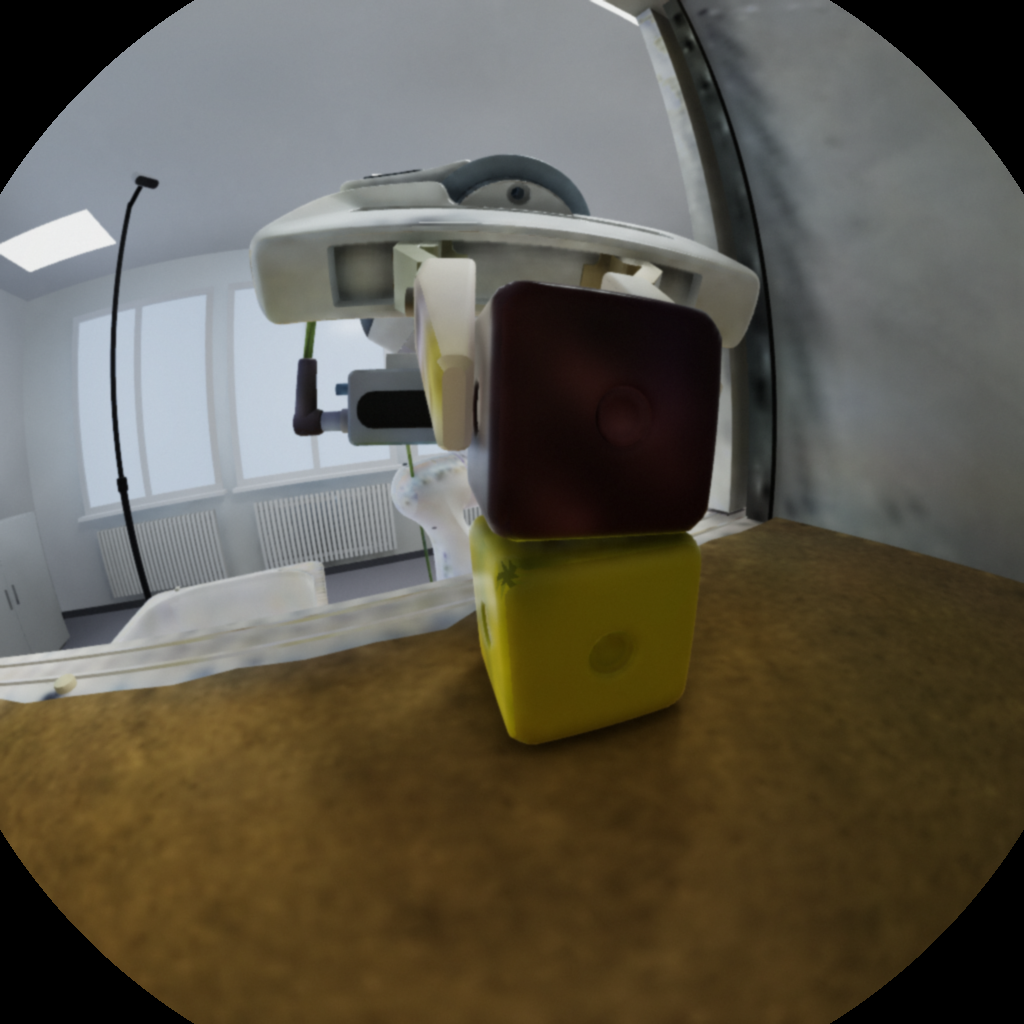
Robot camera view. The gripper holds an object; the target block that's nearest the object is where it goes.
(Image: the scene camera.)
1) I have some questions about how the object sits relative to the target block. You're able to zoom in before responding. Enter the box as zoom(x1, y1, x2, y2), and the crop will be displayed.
zoom(430, 240, 790, 600)
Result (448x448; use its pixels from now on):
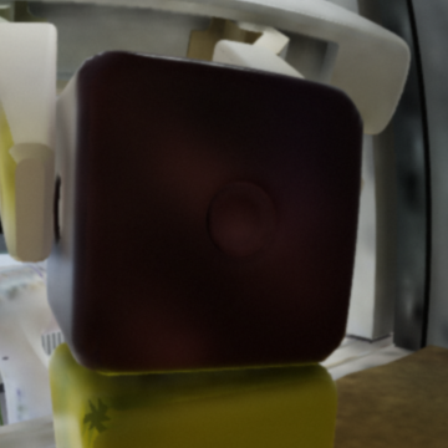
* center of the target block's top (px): x=180, y=350
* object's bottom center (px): x=178, y=335
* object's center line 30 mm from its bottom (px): x=188, y=127
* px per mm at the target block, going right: 6.8
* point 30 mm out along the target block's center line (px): x=174, y=143
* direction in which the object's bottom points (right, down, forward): [-0.03, 0.96, 0.27]
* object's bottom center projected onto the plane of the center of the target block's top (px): x=178, y=351
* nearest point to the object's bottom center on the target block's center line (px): x=180, y=335
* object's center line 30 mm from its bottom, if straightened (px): x=171, y=127
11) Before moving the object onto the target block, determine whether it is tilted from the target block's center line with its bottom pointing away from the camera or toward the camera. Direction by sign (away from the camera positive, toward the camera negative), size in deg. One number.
1.6
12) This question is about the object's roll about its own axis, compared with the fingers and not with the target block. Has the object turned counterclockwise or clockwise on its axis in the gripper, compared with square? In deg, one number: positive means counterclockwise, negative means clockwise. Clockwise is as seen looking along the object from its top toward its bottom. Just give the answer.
5.1
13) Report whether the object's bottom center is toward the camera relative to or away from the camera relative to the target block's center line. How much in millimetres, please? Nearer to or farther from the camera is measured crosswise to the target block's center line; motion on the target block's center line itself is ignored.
toward, 0.2 mm
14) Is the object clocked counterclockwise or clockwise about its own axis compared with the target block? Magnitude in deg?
clockwise, 1.7°
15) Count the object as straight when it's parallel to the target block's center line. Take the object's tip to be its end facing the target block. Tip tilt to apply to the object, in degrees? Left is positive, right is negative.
-4.6°
